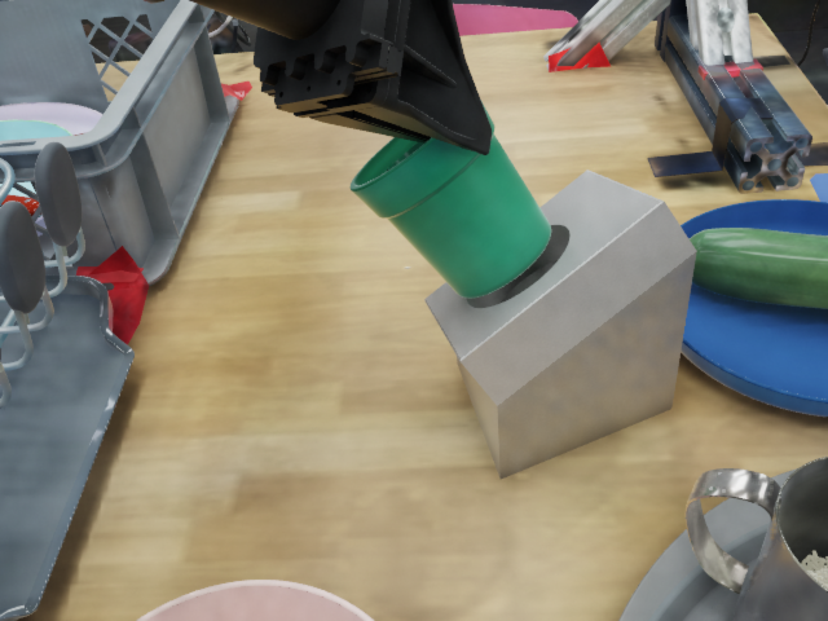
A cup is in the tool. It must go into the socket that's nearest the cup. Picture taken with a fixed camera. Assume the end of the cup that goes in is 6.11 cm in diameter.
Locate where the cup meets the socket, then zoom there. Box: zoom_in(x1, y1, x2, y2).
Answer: zoom_in(330, 60, 620, 350)
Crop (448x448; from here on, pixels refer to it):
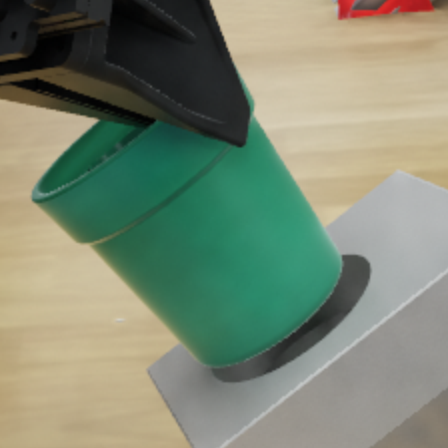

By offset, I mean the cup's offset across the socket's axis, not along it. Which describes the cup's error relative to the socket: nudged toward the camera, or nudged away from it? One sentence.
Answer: It's nudged away from the camera.

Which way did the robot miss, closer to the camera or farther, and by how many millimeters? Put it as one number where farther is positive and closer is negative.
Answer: +8.6 mm

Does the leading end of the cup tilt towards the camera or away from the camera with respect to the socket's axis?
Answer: towards

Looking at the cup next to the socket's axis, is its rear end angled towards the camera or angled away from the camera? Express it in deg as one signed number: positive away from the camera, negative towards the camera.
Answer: +1.7

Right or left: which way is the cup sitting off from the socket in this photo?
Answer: left

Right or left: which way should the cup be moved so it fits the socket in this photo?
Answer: right
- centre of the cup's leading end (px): (273, 313)
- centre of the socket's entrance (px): (288, 317)
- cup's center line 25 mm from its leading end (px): (228, 256)
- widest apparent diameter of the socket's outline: 192 px
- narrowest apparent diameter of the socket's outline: 71 px
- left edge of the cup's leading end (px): (206, 364)
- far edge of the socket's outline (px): (268, 290)
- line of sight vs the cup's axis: 70.3°
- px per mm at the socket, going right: 3.1
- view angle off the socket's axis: 68.0°
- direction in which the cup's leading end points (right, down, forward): [0.61, 0.73, 0.31]
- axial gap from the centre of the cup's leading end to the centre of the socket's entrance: 0.9 mm
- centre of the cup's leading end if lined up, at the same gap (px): (287, 314)
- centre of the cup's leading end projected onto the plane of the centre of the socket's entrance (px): (274, 315)
